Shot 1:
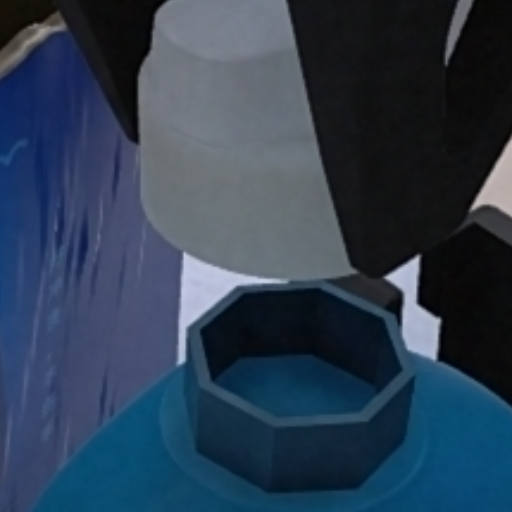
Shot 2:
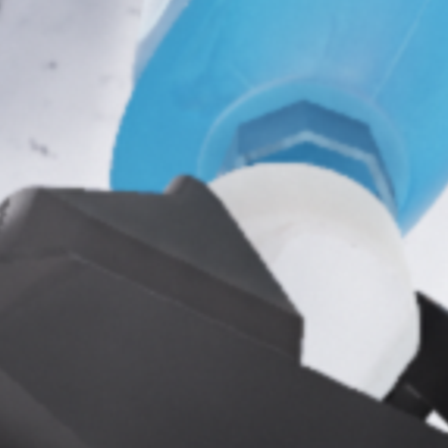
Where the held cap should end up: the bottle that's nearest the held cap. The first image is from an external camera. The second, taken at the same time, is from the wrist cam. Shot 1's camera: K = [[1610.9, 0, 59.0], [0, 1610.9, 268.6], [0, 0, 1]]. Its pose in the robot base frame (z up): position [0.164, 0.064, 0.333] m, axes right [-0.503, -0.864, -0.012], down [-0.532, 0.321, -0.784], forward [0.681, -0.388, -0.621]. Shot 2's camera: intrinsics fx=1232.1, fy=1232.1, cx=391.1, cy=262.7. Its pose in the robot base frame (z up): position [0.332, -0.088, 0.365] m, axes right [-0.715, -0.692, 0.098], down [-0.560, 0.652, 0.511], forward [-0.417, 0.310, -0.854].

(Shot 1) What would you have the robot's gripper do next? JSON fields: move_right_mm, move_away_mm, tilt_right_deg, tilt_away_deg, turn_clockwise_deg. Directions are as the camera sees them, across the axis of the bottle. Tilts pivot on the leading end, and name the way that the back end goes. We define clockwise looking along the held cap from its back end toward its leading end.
{"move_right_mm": 3.3, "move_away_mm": -3.1, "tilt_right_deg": 1, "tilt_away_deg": 0, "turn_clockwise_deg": 0}
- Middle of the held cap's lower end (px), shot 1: (285, 191)
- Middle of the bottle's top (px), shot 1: (299, 349)
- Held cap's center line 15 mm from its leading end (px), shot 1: (294, 72)
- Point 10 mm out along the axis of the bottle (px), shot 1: (307, 282)
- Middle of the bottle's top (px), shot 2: (306, 216)
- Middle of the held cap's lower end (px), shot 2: (283, 273)
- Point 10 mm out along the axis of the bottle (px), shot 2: (309, 251)
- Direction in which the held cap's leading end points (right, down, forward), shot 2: [-0.09, -0.50, 0.86]
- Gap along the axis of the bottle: 19.9 mm
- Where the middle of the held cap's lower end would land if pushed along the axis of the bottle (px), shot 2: (279, 200)
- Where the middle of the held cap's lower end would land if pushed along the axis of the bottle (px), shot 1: (272, 329)

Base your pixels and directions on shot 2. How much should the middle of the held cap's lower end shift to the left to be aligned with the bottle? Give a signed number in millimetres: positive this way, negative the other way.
-3.6
